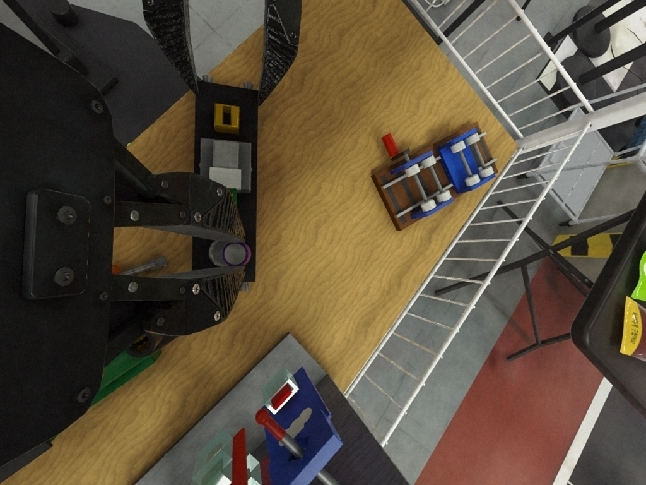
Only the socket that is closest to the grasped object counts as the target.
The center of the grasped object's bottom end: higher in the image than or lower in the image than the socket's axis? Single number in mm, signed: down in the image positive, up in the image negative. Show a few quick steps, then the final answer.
Leading end at (238, 254), socket at (224, 252)
Gap along the axis ≈ 15.8 mm
Pushed straight in, it lands at (238, 253)
Its miss has a component of 1.5 px down in the image
Scale that way ≈ 1.29 px/mm
Offset = 1.5 / 1.29 = 1.2 mm
Answer: +1.2
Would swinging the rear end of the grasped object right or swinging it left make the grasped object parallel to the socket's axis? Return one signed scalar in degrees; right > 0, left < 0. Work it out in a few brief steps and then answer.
Leading end at (238, 254)
10 mm back along its center line: (235, 253)
If it were straight, that would be at (238, 254)
The difference has a component of 3.7 px left
At about 1.5 px/mm, that's 3.7 / 1.5 = 2.5 mm
Its rear end leans asin(2.5 / 10) = 14° that way, so its leading end points right
Answer: +14
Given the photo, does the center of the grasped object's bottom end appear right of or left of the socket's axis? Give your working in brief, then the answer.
Leading end at (238, 254), socket at (224, 252)
Gap along the axis ≈ 15.8 mm
Pushed straight in, it lands at (238, 253)
Its miss has a component of 13.7 px right
Scale that way ≈ 1.35 px/mm
Offset = 13.7 / 1.35 = 10.1 mm
Answer: Right
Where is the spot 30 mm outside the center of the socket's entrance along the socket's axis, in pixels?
(223, 252)
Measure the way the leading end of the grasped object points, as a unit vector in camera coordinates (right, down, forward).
[-0.04, 0.05, 1.00]
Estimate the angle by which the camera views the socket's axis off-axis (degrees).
2
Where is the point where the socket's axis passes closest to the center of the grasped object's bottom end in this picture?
(224, 252)
